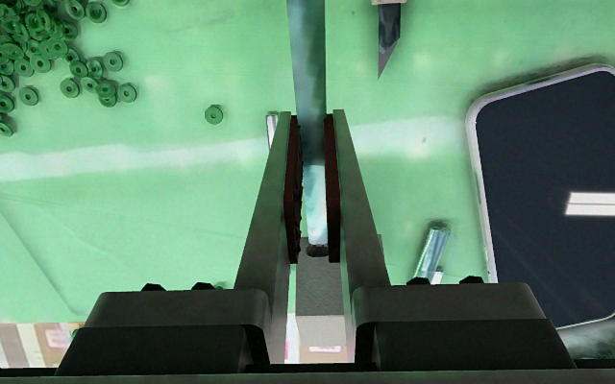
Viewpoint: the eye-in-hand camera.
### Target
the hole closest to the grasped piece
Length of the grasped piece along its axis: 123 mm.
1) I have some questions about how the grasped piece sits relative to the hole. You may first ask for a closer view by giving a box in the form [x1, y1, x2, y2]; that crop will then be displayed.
[260, 190, 360, 290]
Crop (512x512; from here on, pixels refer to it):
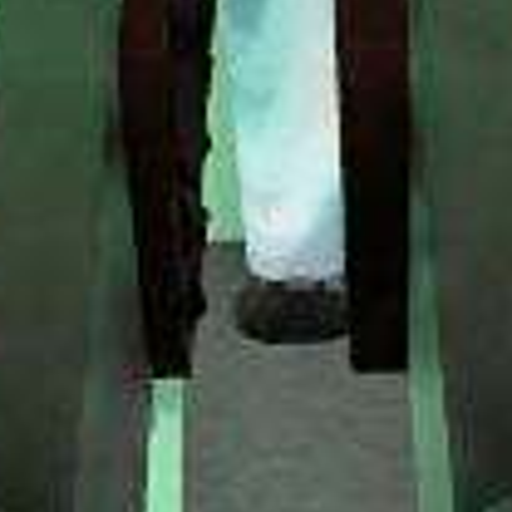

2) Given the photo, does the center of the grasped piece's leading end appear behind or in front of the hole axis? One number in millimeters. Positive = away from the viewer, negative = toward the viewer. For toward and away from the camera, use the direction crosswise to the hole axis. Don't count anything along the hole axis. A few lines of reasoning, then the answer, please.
Leading end at [298, 261], hole at [296, 309]
Gap along the axis ≈ 4.0 mm
Pushed straight in, it lands at [299, 283]
Its miss has a component of 25.8 px away from the viewer
Scale that way ≈ 9.73 px/mm
Offset = 25.8 / 9.73 = 2.7 mm
So: 2.7

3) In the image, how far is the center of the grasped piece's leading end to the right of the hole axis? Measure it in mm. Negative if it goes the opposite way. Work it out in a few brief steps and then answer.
Leading end at [298, 261], hole at [296, 309]
Gap along the axis ≈ 4.0 mm
Pushed straight in, it lands at [299, 283]
Its miss has a component of 4.9 px to the right
Scale that way ≈ 11.0 px/mm
Offset = 4.9 / 11.0 = 0.4 mm
So: 0.4

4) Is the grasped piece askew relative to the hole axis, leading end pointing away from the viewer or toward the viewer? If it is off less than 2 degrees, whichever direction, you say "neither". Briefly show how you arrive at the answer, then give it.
If it were straight, the grasped piece would be seen about 30° from end-on
It's seen about 30° from end-on
Its rear end leans 30 - 30 = 0°
So: neither
